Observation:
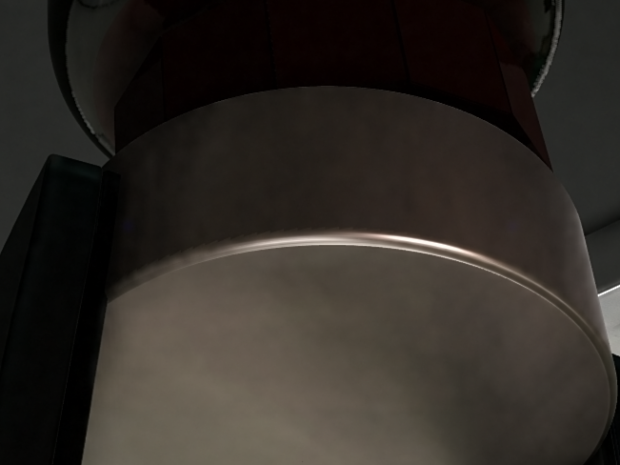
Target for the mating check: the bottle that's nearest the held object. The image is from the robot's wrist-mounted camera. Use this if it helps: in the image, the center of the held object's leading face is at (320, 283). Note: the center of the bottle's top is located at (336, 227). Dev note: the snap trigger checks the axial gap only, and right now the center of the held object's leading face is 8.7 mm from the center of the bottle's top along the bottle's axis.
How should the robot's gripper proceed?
Tilt the held object's rear end 4.8° right and 8.4° farther from the camera, pivoting on its leading end. Shift the held object 2.5 mm right and 2.9 mm farther from the camera. Then slide it straight on.
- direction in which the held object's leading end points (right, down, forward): [0.00, -0.76, 0.65]
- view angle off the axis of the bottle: 55.8°
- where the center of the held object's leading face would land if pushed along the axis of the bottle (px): (311, 216)
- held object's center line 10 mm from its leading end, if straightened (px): (332, 368)
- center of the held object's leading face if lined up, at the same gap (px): (346, 294)
